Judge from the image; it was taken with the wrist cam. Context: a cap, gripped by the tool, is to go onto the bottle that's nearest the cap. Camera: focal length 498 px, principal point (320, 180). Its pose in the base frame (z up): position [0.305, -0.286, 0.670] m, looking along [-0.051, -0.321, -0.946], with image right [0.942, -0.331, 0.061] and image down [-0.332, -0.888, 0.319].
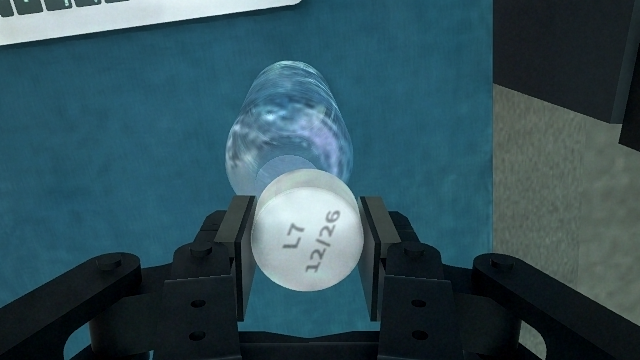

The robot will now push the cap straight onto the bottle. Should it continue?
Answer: No. Move the cap 5.6 mm left and 2.5 mm away from the camera. Then guide it straight on.

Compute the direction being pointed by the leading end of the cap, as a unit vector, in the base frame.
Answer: [0.02, -0.03, -1.00]

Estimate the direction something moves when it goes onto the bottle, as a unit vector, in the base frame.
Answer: [0.00, 0.00, -1.00]

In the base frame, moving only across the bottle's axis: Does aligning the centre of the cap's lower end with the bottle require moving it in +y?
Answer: No

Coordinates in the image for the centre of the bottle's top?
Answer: (289, 188)

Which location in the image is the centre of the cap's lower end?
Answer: (307, 218)

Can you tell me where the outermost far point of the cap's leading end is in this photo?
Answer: (309, 265)

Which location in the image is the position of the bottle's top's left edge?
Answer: (254, 190)

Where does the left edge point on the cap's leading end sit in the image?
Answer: (255, 220)

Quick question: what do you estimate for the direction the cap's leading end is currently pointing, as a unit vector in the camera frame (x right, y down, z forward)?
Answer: [-0.04, -0.30, 0.95]

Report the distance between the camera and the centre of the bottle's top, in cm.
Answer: 18.9 cm

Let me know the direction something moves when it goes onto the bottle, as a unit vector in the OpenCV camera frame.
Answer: [-0.06, -0.32, 0.95]

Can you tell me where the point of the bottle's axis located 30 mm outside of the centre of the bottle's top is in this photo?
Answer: (289, 219)

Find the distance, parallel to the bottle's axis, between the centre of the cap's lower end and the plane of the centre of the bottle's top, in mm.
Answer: 35.5 mm

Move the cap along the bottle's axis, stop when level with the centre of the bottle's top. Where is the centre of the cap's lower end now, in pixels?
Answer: (303, 181)

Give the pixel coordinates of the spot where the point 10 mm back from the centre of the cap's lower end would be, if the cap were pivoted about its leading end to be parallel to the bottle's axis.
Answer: (308, 231)

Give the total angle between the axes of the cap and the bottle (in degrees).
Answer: 2
